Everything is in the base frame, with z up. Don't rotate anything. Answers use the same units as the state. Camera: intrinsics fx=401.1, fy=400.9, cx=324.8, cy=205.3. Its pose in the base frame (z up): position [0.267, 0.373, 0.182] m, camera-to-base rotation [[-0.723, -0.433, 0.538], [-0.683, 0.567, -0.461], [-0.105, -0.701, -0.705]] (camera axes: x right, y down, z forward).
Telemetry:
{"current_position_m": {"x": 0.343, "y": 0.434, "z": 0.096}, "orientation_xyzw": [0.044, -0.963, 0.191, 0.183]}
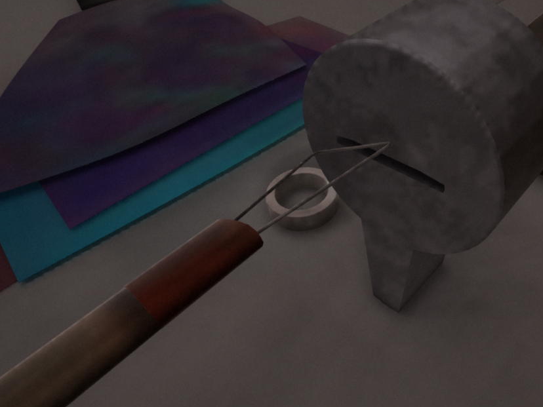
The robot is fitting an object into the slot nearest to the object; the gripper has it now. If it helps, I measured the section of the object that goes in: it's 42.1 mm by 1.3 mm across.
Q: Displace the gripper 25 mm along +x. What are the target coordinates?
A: {"x": 0.368, "y": 0.434, "z": 0.096}

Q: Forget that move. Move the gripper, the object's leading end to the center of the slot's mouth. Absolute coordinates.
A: {"x": 0.331, "y": 0.430, "z": 0.093}
